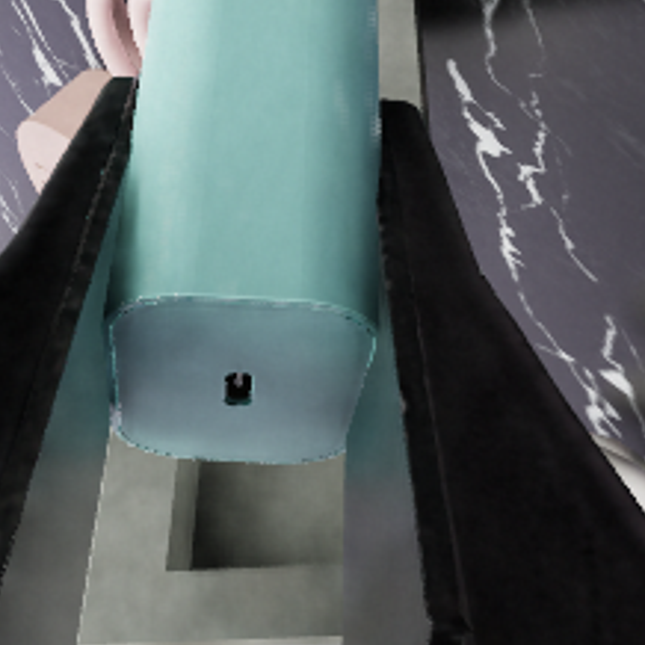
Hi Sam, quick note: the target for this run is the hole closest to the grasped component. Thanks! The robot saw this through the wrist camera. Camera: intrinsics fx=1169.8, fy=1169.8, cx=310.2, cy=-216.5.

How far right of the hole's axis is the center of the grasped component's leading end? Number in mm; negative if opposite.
0.0
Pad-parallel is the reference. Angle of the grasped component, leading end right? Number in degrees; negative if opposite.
0
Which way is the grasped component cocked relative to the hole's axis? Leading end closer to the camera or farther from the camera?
Farther
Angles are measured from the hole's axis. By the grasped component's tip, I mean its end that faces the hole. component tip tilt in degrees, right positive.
-9
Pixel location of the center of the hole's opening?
(279, 402)
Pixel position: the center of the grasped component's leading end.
(244, 285)
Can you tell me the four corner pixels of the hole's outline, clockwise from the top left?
(197, 274), (373, 262), (381, 562), (165, 571)
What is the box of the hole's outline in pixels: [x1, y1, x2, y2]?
[165, 262, 381, 571]
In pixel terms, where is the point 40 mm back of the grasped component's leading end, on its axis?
(258, 115)
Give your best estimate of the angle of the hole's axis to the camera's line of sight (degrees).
29 degrees
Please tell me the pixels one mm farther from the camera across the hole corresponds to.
6.8
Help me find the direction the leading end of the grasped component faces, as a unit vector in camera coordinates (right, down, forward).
[-0.08, 0.74, 0.67]
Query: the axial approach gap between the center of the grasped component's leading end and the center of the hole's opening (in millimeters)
28.9 mm
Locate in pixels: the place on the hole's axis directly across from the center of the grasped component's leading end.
(244, 285)
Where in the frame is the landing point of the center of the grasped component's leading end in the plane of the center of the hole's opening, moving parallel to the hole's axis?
(279, 401)
